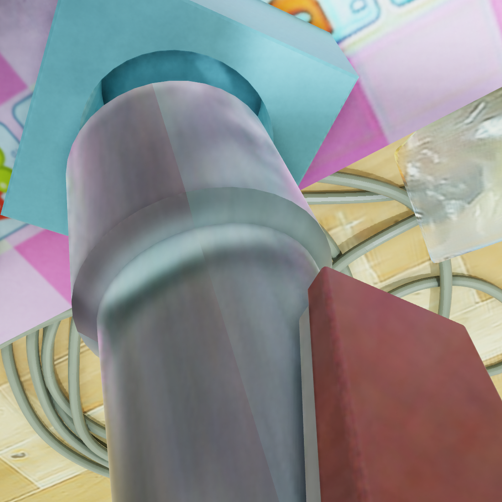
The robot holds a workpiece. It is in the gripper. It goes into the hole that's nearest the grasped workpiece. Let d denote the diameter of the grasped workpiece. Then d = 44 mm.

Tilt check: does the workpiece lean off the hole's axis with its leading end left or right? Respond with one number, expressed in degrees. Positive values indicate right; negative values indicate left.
-12.1
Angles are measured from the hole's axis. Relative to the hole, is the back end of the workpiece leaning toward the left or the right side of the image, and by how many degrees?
Toward the right side, 12.1 degrees
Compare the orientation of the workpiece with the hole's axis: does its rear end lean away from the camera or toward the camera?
away
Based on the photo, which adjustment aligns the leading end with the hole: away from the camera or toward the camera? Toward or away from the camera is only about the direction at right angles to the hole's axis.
away
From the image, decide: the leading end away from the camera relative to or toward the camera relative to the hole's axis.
toward
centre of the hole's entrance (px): (178, 146)
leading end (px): (173, 177)
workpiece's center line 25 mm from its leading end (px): (195, 252)
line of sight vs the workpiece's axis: 34.4 degrees
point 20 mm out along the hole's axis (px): (174, 185)
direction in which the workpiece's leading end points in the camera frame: [-0.26, -0.61, 0.74]
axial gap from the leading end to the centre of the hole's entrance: 20.6 mm
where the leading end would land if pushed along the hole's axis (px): (177, 137)
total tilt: 12.9 degrees
